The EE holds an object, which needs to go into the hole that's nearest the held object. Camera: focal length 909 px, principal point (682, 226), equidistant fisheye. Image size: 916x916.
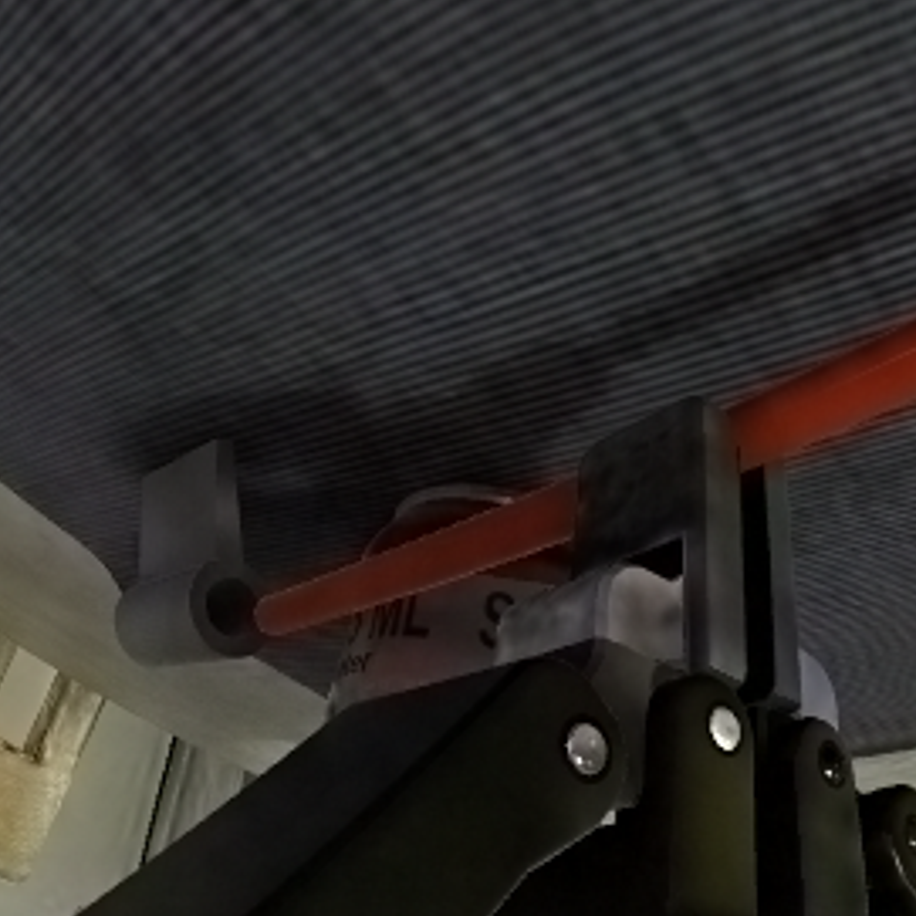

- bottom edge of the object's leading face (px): (277, 635)
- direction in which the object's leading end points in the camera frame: [-0.78, 0.46, 0.43]
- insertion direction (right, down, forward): [-0.82, 0.41, 0.40]
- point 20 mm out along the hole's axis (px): (278, 596)
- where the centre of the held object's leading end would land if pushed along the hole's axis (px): (234, 624)
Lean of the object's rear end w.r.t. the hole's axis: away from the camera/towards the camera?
towards
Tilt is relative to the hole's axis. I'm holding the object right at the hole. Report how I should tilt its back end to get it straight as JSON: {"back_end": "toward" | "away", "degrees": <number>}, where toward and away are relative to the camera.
{"back_end": "away", "degrees": 3}
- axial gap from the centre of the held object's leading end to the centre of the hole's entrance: 16.3 mm
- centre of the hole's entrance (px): (232, 607)
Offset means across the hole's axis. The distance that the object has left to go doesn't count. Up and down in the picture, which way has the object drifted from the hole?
Down
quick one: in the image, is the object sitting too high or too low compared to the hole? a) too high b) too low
b
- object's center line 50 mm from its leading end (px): (406, 569)
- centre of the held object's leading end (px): (271, 616)
